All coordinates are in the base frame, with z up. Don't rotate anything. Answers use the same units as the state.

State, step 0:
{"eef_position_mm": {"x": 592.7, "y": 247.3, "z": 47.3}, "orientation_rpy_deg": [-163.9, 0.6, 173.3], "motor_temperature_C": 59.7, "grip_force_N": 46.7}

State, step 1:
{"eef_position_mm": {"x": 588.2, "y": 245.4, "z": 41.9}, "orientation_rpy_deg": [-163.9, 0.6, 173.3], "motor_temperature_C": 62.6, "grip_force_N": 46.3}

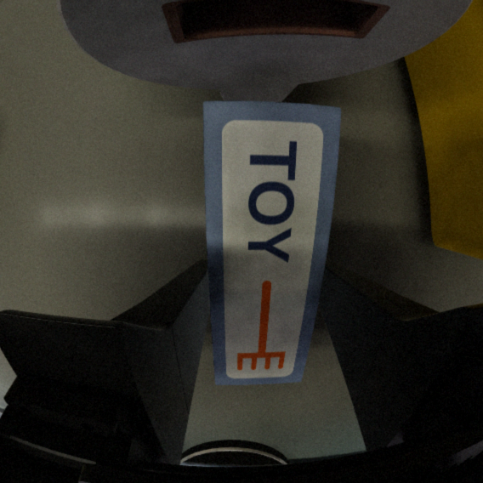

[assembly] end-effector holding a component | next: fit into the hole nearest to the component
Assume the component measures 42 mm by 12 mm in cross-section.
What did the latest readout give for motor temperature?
62.6 C

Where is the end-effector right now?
{"x": 588.2, "y": 245.4, "z": 41.9}

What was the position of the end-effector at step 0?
{"x": 592.7, "y": 247.3, "z": 47.3}

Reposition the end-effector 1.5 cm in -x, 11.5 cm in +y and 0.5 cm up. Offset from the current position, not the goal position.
{"x": -15.0, "y": 115.0, "z": 5.0}
